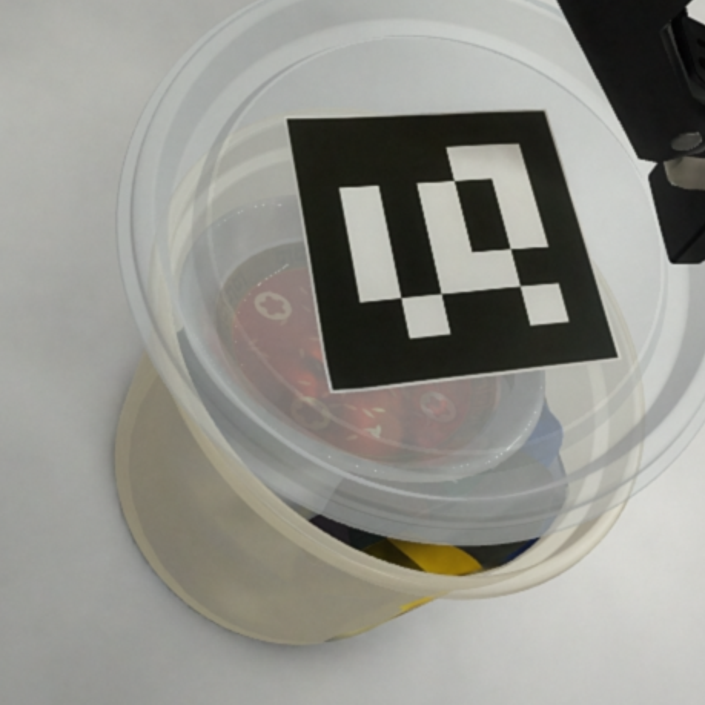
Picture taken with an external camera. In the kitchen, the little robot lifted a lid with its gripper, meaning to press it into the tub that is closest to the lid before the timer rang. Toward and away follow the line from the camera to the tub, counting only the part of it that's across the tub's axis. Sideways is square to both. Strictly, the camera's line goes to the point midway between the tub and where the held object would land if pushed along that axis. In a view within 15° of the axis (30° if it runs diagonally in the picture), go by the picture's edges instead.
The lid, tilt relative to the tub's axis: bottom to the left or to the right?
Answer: Right
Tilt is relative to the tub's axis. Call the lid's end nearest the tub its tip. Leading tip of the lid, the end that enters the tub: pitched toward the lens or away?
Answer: Away
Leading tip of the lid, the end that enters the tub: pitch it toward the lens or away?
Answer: Toward the lens
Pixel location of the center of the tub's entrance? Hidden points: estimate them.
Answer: (425, 316)
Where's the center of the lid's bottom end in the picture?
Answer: (443, 231)
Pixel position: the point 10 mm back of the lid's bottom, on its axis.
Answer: (455, 207)
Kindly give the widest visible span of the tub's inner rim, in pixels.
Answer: 524
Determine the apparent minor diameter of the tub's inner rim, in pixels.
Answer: 388
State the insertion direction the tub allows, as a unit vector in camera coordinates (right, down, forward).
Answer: [-0.51, 0.61, 0.61]
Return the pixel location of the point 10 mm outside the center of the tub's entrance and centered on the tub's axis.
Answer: (448, 291)
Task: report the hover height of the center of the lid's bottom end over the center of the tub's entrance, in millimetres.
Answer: 23.7
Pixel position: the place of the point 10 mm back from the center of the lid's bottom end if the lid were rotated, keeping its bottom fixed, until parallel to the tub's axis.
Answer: (468, 202)
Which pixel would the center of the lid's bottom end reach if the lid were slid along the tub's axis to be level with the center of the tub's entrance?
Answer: (388, 295)
